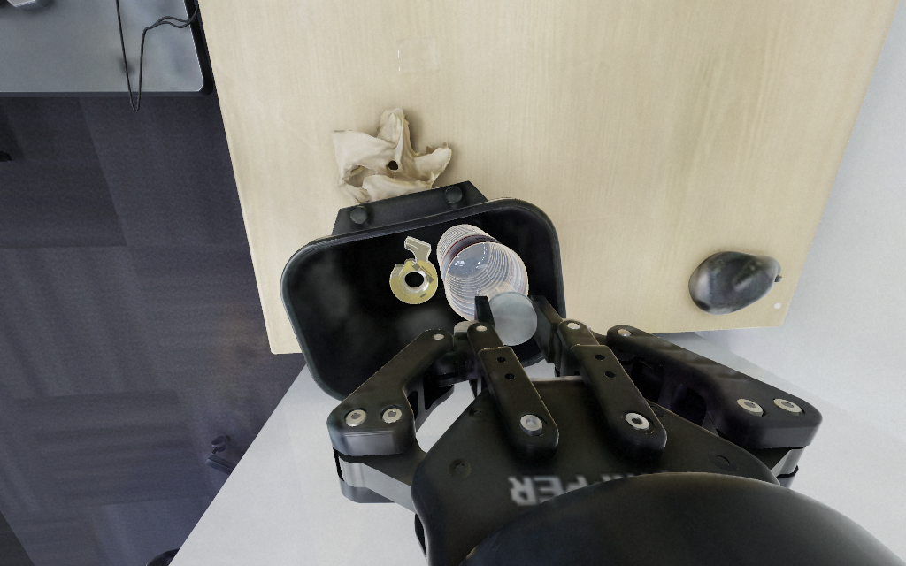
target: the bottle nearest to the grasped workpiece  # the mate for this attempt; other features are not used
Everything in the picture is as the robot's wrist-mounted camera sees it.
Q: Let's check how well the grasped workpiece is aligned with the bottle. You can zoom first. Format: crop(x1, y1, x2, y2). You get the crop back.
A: crop(470, 260, 570, 360)
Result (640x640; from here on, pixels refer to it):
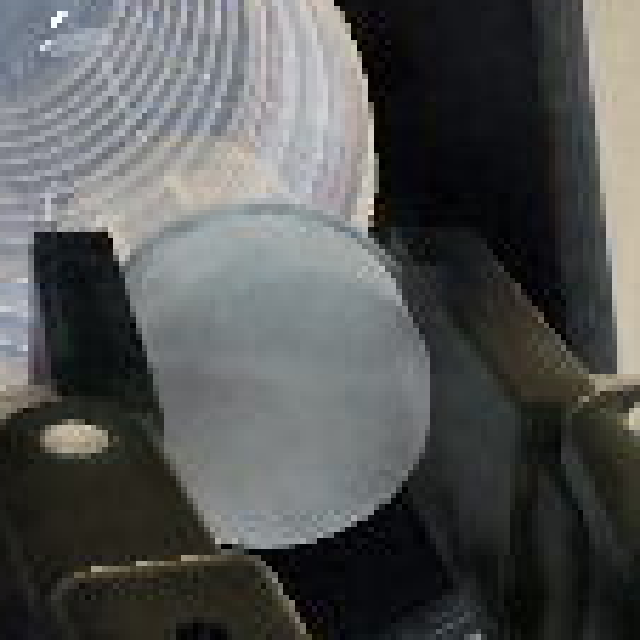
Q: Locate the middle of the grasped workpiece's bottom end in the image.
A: (250, 347)
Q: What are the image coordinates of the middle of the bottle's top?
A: (210, 304)
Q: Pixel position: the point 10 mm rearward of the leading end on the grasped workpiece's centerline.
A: (271, 402)
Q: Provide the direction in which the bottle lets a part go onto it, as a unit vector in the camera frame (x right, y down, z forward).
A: [-0.10, -0.29, 0.95]
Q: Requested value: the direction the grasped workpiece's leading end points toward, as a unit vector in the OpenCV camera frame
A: [0.00, -0.36, 0.93]
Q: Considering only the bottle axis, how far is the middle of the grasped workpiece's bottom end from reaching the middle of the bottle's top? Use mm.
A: 11.7 mm
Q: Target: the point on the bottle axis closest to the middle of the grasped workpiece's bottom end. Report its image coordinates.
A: (244, 353)
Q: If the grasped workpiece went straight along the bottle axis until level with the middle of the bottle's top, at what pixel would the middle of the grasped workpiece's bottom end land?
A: (216, 299)
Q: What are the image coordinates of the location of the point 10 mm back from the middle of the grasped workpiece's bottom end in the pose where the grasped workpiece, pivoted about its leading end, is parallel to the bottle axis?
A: (283, 394)
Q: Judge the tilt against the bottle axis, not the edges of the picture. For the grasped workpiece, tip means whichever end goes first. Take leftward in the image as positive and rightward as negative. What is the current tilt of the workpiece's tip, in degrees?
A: -6°
